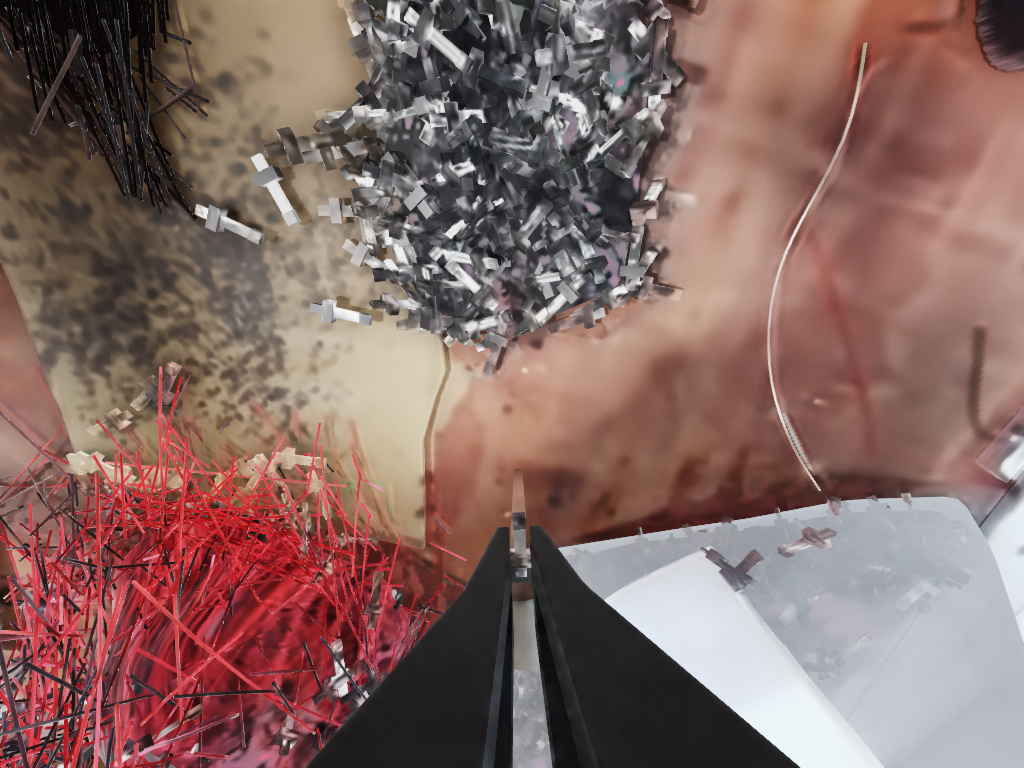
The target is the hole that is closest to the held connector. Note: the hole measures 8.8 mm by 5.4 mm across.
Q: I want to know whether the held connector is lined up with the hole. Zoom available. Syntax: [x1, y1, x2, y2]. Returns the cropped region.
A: [460, 510, 590, 640]
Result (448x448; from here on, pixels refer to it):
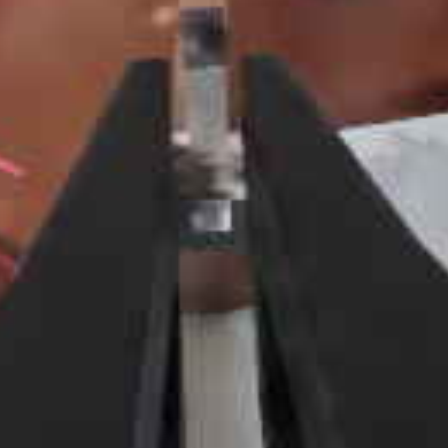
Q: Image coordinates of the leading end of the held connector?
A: (211, 224)
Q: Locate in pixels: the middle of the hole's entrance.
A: (205, 222)
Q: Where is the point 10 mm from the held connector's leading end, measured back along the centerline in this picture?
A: (207, 124)
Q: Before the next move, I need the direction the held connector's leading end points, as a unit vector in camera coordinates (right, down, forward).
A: [0.04, 0.94, 0.34]
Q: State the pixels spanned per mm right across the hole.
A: 12.1
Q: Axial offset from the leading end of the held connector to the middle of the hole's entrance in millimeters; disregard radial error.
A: 2.2 mm
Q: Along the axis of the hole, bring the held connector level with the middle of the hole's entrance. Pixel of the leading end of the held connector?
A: (212, 245)
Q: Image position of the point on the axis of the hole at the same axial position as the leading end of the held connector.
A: (204, 201)
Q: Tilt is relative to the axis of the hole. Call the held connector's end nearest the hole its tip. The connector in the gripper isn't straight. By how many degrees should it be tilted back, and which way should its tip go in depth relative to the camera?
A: 1.5°, tip away from the camera
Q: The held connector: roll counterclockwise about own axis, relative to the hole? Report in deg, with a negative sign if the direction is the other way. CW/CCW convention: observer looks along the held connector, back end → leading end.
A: 1.1
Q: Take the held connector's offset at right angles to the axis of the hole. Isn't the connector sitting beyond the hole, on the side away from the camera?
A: No
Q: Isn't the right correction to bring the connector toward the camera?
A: No
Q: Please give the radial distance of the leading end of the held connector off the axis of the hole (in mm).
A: 2.4 mm
